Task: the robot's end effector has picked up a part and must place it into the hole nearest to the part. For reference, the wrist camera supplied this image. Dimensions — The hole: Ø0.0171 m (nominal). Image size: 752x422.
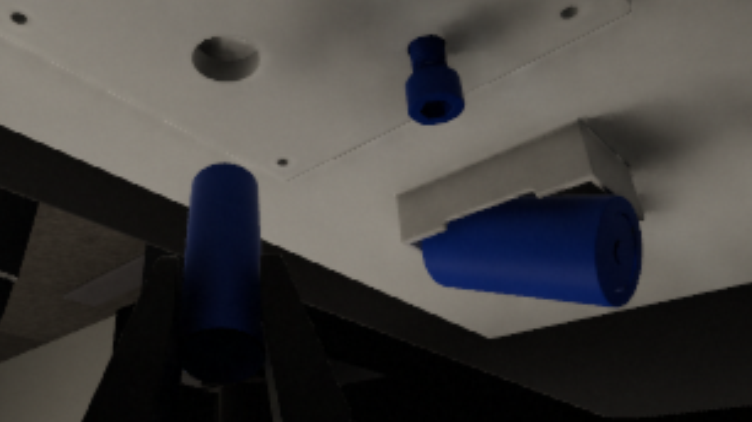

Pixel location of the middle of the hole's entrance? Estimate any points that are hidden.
(226, 60)

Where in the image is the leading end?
(224, 188)

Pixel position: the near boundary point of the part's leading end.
(226, 161)

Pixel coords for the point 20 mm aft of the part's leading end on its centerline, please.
(223, 246)

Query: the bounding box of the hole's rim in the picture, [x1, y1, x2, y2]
[192, 36, 259, 81]

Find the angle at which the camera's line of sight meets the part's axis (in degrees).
39

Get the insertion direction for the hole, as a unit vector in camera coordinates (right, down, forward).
[0.03, -0.86, 0.51]

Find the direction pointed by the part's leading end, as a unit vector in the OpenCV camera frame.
[0.00, -0.62, 0.79]

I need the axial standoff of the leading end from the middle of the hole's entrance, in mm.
33.4

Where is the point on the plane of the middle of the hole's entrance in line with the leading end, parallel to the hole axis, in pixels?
(229, 79)

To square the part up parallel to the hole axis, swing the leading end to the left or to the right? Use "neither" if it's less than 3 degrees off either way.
neither

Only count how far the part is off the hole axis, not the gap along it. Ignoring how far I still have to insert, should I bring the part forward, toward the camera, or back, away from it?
I should bring it forward.

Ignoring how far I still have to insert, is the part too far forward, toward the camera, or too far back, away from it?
It's too far back.

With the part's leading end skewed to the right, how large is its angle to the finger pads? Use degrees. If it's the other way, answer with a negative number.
0

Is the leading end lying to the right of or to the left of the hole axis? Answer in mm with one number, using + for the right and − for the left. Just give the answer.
1.1

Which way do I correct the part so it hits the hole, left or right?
left

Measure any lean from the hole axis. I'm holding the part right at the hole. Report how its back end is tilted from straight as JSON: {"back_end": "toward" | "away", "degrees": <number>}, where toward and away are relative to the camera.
{"back_end": "toward", "degrees": 22}

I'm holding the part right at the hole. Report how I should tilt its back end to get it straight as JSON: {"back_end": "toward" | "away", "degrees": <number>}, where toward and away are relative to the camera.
{"back_end": "away", "degrees": 22}
